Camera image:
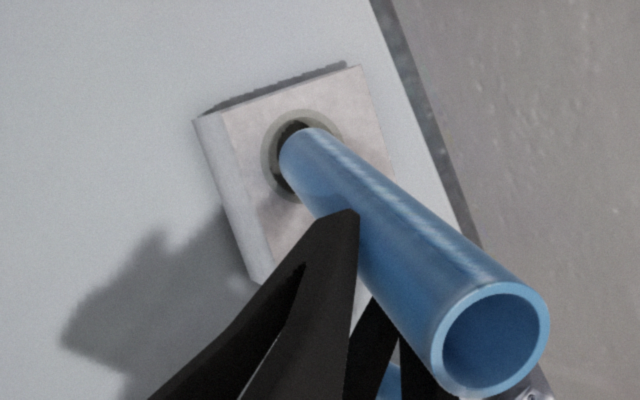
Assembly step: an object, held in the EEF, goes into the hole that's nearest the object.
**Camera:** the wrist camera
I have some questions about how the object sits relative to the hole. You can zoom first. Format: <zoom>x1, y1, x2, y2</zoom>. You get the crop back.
<zoom>180, 0, 500, 320</zoom>
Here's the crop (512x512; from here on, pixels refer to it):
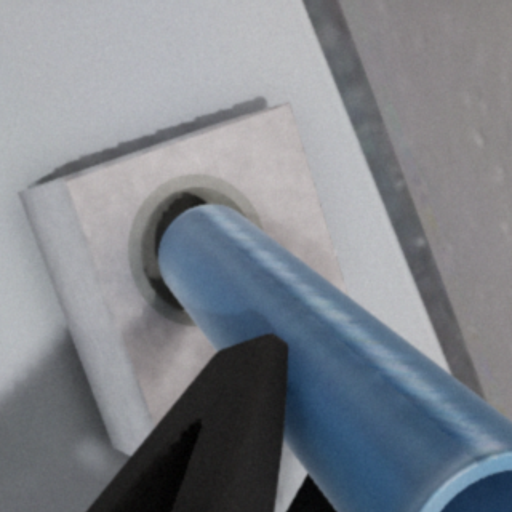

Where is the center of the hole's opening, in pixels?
(199, 250)

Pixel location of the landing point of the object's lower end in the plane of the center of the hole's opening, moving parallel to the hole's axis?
(197, 254)

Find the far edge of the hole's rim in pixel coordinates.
(255, 249)

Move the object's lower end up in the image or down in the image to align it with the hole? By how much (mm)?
Up, 0.9 mm

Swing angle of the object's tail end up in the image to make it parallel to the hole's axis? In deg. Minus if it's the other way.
15

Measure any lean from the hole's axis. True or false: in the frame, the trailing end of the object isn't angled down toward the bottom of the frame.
False

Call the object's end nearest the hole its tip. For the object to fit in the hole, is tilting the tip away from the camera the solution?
No

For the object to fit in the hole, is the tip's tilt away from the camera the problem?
Yes

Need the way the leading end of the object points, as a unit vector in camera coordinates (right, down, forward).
[-0.27, -0.32, 0.91]

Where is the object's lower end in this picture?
(208, 254)

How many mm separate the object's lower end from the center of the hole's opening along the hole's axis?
5.4 mm

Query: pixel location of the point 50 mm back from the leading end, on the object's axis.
(287, 333)

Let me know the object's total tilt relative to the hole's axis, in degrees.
19 degrees
